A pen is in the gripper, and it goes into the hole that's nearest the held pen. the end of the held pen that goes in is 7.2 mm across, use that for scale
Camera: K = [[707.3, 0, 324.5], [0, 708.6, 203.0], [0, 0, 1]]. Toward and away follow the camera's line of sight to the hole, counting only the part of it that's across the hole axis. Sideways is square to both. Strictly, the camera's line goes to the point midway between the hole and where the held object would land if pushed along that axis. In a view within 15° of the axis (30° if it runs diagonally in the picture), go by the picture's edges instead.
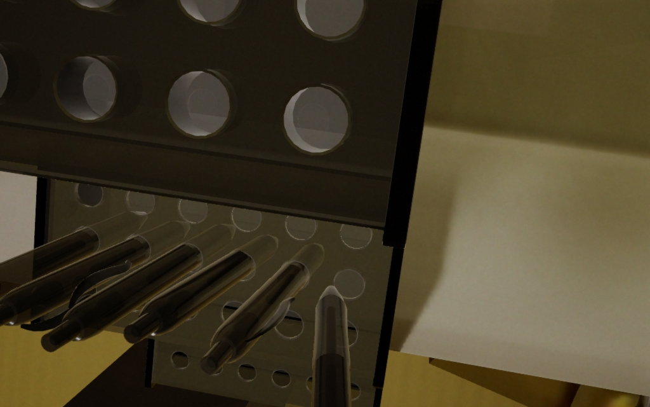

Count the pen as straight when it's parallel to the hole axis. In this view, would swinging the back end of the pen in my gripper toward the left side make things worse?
No
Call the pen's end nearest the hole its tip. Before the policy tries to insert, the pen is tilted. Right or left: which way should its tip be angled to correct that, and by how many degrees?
Right, 10 degrees
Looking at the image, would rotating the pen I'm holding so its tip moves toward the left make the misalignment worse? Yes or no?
Yes
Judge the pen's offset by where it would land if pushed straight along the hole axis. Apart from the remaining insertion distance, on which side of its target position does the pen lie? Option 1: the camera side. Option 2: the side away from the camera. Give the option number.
2
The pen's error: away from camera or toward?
Away from the camera.
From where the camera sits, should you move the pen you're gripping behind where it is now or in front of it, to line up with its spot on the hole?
In front
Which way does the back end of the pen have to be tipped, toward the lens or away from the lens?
Toward the lens
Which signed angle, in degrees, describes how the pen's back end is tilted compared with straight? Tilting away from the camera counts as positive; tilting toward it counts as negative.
+5°
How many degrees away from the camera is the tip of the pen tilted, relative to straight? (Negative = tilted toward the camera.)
-5°
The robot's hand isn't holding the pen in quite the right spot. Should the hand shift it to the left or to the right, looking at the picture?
It should shift it to the right.
